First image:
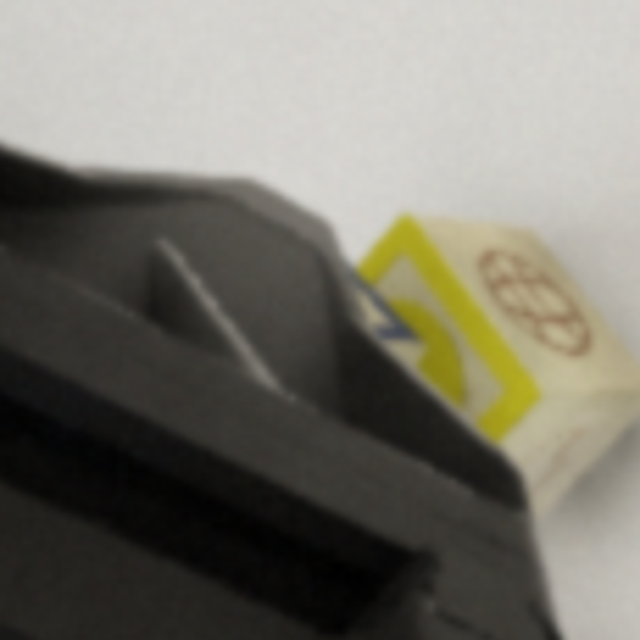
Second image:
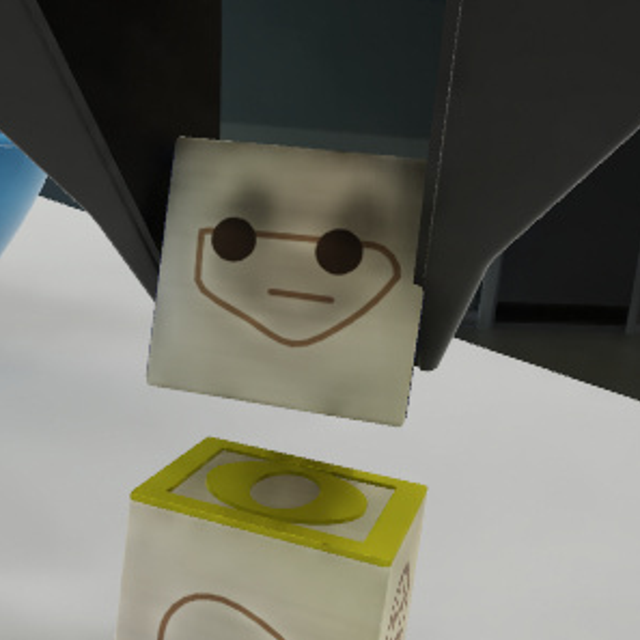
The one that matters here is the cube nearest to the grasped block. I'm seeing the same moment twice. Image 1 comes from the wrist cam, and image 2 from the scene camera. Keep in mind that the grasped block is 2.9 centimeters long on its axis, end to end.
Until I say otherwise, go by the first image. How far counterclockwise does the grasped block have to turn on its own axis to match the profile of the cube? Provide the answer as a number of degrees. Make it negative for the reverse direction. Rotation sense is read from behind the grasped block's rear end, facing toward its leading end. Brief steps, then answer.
Across its leading end, its midline runs from (237, 461) to (357, 267)
Matched to the cube, that would run from (228, 446) to (368, 281)
So it's rolled about 10° counterclockwise
So: -10

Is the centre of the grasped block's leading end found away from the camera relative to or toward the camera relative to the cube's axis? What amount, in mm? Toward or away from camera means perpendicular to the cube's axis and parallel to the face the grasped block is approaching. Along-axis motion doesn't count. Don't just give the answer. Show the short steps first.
The first image: leading end at (296, 365), cube at (395, 381)
The second image: leading end at (279, 387), cube at (285, 488)
Let g be the gap along the axis, d the offset away from the first image's camera, and s the offset downward in the first image
s ≈ -1.9 mm
In the first image it looks 11.6 mm out along the axis: 0.6 g + 0.8 d + 0.01 s = 11.6
In the second image it looks 12.3 mm out along the axis: 0.95 g + 0.25 d - 0.19 s = 12.3
Solving: g = 10.9 mm, d = 6.4 mm
So: away, 6.4 mm

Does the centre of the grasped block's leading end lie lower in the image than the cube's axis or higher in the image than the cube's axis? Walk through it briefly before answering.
Leading end at (296, 365), cube at (395, 381)
Gap along the axis ≈ 10.9 mm
Pushed straight on, it lands at (353, 365)
Its miss has a component of 16.1 px up in the image
Scale that way ≈ 8.37 px/mm
Offset = 16.1 / 8.37 = 1.9 mm
So: higher

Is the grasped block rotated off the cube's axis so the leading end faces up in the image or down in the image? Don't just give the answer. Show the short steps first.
Leading end at (296, 365)
10 mm back along its center line: (237, 361)
If it were straight, that would be at (240, 365)
The difference has a component of 4.0 px up in the image
At about 8.94 px/mm, that's 4.0 / 8.94 = 0.4 mm
Its rear end leans asin(0.4 / 10) = 2° that way, so its leading end points down in the image
So: down

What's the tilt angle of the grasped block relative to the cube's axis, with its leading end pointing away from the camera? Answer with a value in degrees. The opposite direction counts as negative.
-3
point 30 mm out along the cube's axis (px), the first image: (227, 383)
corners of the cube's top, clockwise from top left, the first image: (403, 208), (541, 394), (386, 559), (266, 369)
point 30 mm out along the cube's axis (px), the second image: (317, 243)
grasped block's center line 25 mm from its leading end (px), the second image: (306, 189)
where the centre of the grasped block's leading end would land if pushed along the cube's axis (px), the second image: (268, 469)

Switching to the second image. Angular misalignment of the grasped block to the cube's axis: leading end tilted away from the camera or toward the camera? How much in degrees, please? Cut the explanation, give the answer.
toward, 4°

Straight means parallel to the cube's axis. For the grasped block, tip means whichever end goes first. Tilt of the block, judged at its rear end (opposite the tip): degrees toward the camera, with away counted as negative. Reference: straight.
-4°
